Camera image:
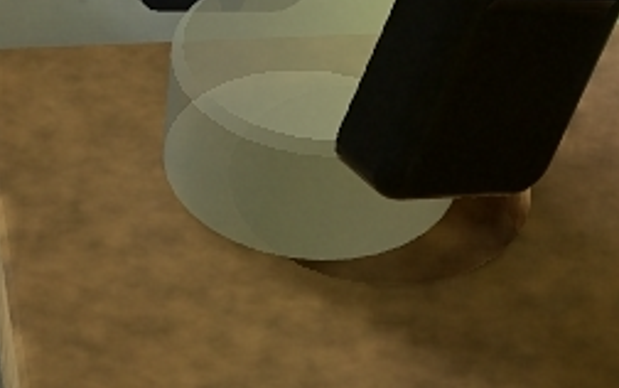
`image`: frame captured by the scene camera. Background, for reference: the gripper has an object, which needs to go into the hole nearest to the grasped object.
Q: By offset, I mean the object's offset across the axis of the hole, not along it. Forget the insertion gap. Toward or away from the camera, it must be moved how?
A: Toward the camera
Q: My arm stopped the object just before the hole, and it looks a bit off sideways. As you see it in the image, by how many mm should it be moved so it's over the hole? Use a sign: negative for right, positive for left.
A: -6.4 mm
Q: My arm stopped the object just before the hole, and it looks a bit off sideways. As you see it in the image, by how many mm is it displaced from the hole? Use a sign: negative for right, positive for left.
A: +6.4 mm
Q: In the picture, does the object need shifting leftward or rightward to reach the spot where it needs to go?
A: It needs shifting rightward.
